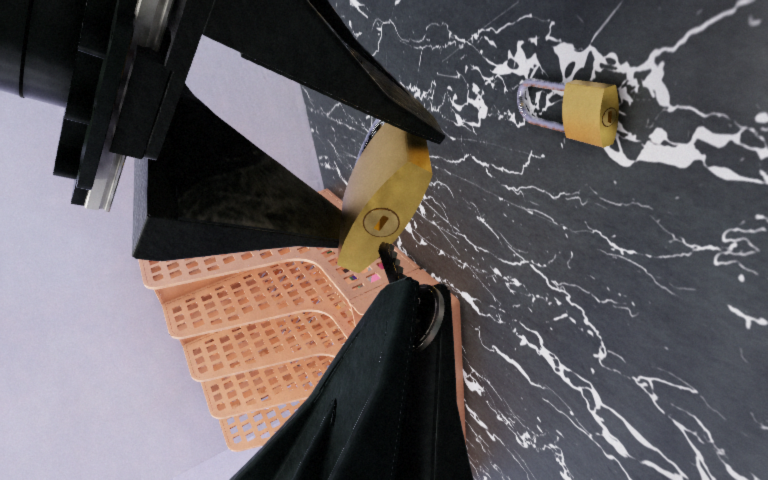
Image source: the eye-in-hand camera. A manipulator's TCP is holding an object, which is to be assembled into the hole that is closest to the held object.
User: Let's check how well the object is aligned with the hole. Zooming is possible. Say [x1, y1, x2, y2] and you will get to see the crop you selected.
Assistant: [320, 190, 440, 310]
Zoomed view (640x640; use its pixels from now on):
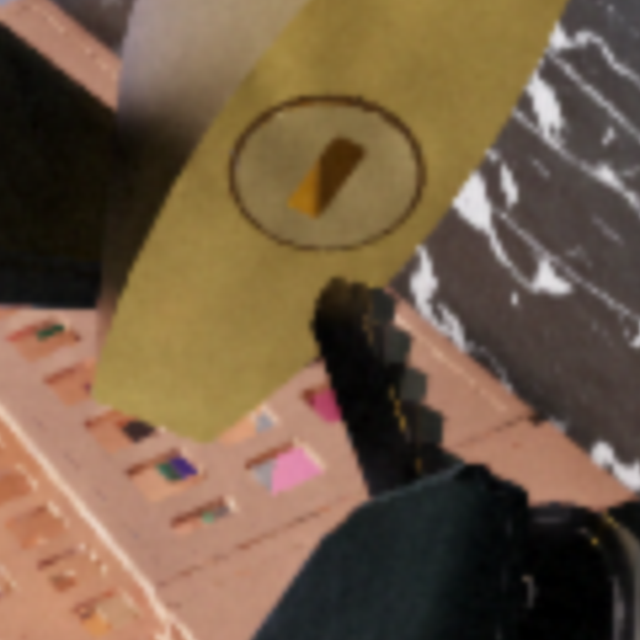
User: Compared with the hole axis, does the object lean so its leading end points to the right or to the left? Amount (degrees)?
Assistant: left, 12°
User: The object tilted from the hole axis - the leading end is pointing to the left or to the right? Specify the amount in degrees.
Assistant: left, 12°
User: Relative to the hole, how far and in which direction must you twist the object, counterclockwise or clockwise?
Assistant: Twist it 10° counterclockwise.
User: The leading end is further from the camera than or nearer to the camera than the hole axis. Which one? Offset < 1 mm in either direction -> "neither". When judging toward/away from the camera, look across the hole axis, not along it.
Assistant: neither
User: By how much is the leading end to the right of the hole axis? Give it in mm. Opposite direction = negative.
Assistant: +0.3
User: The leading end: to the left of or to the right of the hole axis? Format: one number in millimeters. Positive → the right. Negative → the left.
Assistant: +0.3
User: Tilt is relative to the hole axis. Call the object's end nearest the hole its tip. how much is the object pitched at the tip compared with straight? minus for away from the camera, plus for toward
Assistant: -4°
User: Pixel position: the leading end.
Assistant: (335, 291)
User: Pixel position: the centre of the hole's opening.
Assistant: (327, 177)
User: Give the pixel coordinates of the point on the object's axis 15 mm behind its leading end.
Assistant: (398, 456)
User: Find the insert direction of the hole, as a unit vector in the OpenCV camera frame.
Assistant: [-0.02, -0.63, 0.77]
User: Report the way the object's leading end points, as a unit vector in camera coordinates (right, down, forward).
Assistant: [-0.22, -0.56, 0.80]
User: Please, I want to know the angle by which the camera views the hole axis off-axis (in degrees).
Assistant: 37°
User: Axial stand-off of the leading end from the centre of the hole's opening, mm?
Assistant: 11.3 mm
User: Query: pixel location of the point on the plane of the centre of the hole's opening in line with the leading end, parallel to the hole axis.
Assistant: (332, 171)
